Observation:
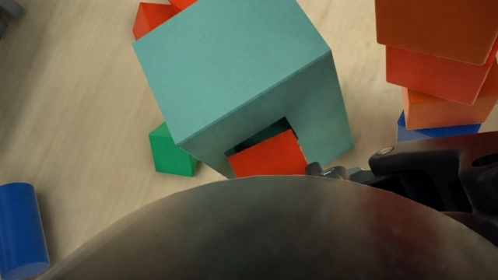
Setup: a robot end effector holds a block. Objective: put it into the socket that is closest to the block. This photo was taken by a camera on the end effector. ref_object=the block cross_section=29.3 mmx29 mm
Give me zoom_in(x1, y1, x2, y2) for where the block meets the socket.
zoom_in(190, 60, 350, 220)
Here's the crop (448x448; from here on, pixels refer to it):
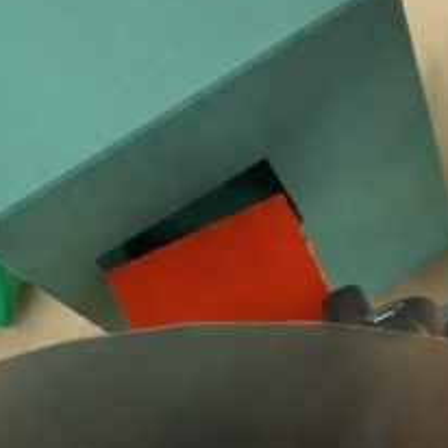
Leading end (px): x=215, y=261
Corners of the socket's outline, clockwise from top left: x=93, y=261, x=265, y=157, x=305, y=221, x=154, y=309
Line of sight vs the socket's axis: 67 degrees
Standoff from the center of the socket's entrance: 4.2 mm
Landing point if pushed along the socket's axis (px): x=204, y=240

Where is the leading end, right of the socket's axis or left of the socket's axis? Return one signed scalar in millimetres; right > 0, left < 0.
-0.3

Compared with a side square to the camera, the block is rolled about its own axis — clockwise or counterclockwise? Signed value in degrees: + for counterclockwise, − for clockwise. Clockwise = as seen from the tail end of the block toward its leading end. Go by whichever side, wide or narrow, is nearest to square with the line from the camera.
6
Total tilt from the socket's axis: 6 degrees
